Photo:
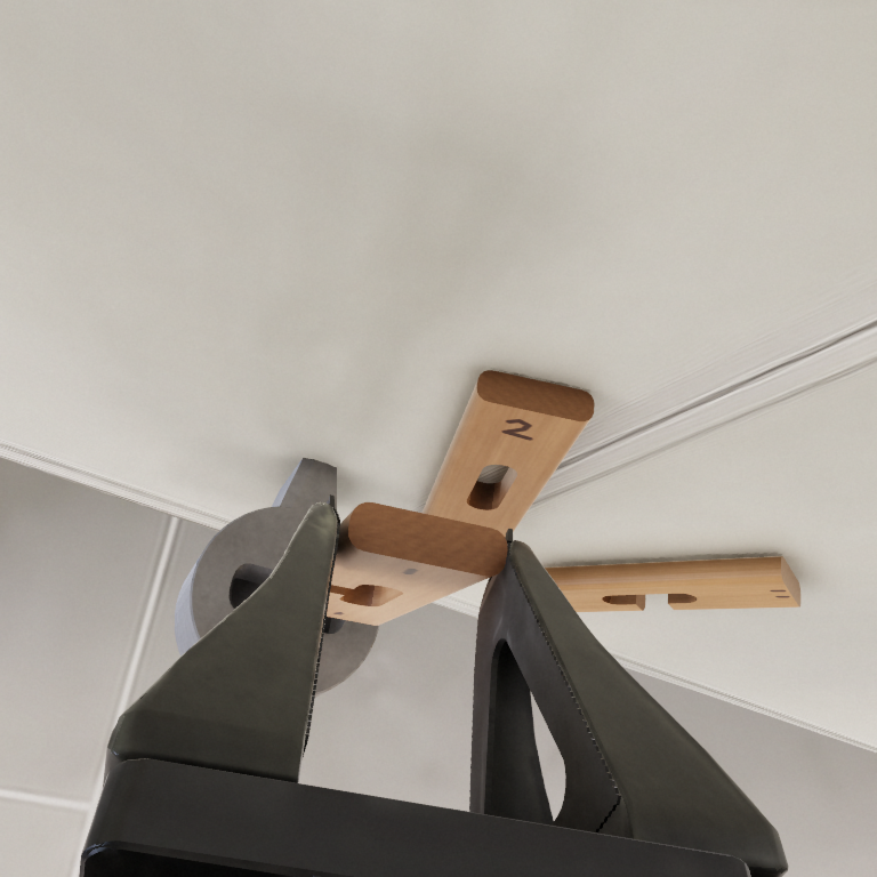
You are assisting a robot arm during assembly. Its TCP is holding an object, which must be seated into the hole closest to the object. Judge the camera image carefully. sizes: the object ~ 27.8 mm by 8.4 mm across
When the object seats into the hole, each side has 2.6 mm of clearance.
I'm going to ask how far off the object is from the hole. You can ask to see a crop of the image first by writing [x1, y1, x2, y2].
[140, 320, 570, 750]
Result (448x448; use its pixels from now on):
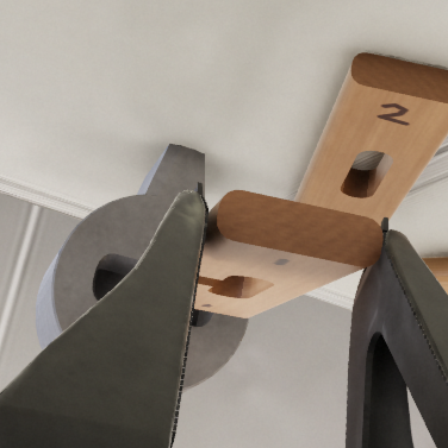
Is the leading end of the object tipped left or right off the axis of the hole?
Right
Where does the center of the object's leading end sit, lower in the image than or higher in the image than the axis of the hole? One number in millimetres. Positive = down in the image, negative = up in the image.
5.0
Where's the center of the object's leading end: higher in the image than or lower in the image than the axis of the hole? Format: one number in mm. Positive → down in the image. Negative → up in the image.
5.0
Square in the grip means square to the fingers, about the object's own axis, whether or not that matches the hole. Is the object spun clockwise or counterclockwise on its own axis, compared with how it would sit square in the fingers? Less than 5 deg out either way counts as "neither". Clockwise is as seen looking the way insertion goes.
neither
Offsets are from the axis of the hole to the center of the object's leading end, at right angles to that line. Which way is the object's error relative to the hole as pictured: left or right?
Right
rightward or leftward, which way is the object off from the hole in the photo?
rightward
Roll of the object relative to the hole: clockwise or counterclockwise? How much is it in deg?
3 deg counterclockwise
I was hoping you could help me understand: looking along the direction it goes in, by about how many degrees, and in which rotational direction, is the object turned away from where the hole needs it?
3° counterclockwise
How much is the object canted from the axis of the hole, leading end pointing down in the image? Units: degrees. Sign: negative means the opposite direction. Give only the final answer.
-7
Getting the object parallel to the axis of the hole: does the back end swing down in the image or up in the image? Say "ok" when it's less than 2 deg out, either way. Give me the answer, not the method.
Up
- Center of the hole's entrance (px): x=155, y=290
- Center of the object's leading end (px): x=204, y=293
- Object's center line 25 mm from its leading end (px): x=223, y=280
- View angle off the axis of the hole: 19 deg
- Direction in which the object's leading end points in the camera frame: [-0.27, 0.27, 0.93]
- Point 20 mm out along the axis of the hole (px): x=175, y=271
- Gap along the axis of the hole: 21.4 mm
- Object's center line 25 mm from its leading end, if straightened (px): x=236, y=267
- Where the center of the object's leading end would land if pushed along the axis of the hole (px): x=181, y=311
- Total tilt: 10 deg
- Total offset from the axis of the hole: 8.7 mm
